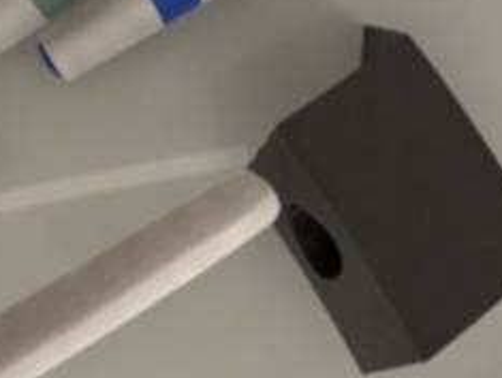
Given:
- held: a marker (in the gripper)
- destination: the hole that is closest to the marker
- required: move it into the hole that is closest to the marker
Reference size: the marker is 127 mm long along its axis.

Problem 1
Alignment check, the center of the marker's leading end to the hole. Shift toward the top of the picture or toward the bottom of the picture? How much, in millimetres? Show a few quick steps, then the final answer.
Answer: Leading end at (260, 195), hole at (315, 243)
Gap along the axis ≈ 10.9 mm
Pushed straight in, it lands at (298, 168)
Its miss has a component of 70.7 px toward the top of the picture
Scale that way ≈ 4.91 px/mm
Offset = 70.7 / 4.91 = 14.4 mm
=> down, 14.4 mm

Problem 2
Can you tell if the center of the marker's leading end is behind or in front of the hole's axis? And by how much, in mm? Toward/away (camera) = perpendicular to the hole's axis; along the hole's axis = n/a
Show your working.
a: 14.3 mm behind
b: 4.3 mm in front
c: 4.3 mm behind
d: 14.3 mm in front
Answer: Leading end at (260, 195), hole at (315, 243)
Gap along the axis ≈ 10.9 mm
Pushed straight in, it lands at (298, 168)
Its miss has a component of 27.0 px toward the viewer
Scale that way ≈ 1.89 px/mm
Offset = 27.0 / 1.89 = 14.3 mm
=> d

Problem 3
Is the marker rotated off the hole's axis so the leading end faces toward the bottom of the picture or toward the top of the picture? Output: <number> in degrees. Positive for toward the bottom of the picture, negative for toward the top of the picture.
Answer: 1

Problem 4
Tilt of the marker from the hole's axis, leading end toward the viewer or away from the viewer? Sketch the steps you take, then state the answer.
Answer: If it were straight, the marker would be seen about 67° from end-on
It's seen about 58° from end-on
Its tail end leans 67 - 58 = 9° toward the viewer, so its leading end points away from the viewer
=> away
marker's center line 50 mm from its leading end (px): (65, 318)
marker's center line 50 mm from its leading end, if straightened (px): (61, 328)
